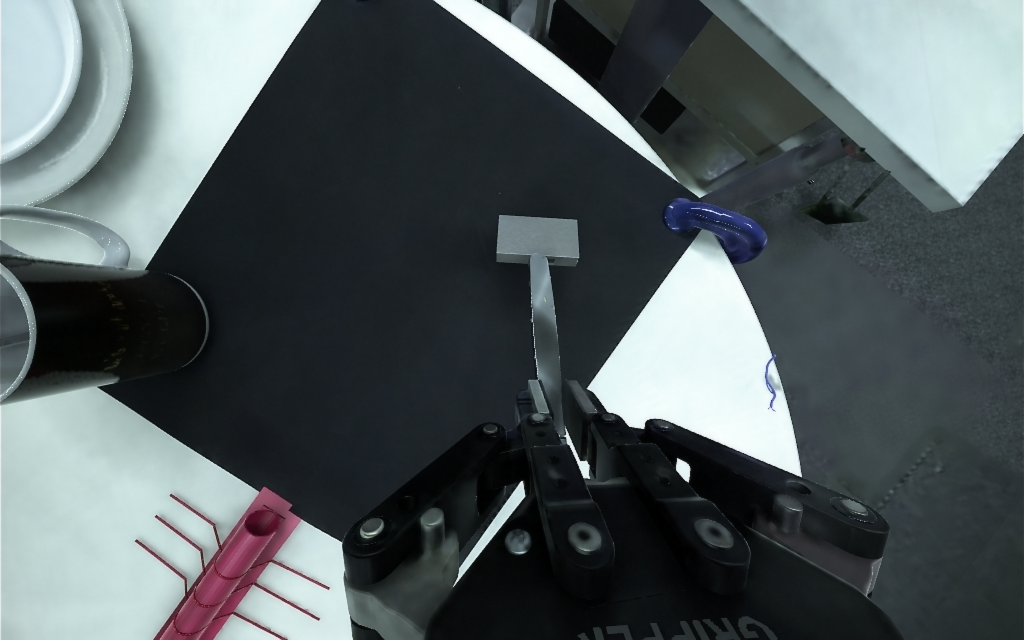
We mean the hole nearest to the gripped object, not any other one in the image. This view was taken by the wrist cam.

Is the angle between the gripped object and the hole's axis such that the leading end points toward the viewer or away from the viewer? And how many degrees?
1.4° away

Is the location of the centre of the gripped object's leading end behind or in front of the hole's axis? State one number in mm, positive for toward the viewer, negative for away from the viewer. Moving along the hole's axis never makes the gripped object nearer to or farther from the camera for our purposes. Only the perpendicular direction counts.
10

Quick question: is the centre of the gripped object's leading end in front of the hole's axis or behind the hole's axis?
In front

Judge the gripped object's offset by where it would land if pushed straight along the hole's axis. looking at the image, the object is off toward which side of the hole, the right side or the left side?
the left side

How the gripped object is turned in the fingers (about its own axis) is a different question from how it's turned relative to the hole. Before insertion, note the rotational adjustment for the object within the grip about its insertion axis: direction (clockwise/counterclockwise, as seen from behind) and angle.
Counterclockwise, 13.6°

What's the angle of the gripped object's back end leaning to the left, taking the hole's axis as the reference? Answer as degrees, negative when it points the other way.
-4.6

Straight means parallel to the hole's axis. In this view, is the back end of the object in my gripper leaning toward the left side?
No
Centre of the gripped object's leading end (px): (537, 254)
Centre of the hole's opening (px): (543, 260)
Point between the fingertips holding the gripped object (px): (551, 397)
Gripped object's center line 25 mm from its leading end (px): (540, 286)
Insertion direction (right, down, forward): [0.04, -0.91, 0.41]
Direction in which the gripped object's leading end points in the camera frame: [-0.04, -0.90, 0.43]
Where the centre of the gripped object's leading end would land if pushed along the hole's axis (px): (537, 251)
